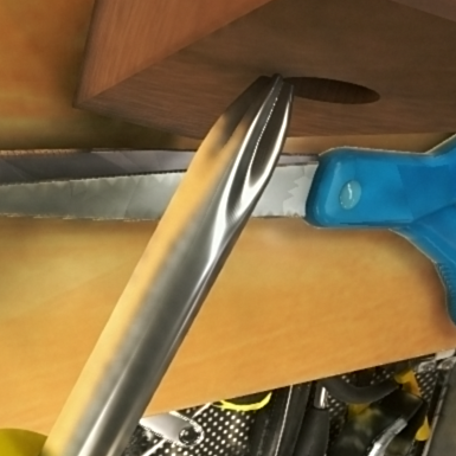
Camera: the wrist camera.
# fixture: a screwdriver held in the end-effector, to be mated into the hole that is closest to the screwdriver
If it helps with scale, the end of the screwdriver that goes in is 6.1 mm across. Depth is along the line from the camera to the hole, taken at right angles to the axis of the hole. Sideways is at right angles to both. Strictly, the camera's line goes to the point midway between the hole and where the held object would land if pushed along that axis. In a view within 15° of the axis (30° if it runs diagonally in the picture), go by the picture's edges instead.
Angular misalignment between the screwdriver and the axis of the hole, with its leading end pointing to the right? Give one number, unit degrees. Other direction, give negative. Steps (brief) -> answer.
Leading end at (277, 82)
30 mm back along its center line: (98, 413)
If it were straight, that would be at (167, 418)
The difference has a component of 59.2 px to the left
At about 11.51 px/mm, that's 59.2 / 11.51 = 5.1 mm
Its back end leans asin(5.1 / 30) = 10° that way, so its leading end points to the right
So: +10

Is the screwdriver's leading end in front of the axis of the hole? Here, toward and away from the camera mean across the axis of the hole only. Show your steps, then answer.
Leading end at (277, 82), hole at (324, 91)
Gap along the axis ≈ 0.5 mm
Pushed straight in, it lands at (279, 74)
Its miss has a component of 9.5 px toward the viewer
Scale that way ≈ 3.16 px/mm
Offset = 9.5 / 3.16 = 3.0 mm
So: Yes

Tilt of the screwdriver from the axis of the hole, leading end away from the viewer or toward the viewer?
Away
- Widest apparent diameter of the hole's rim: 108 px
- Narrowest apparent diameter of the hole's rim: 23 px
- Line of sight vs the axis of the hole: 78 deg
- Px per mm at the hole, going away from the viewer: 3.1
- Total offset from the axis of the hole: 4.7 mm
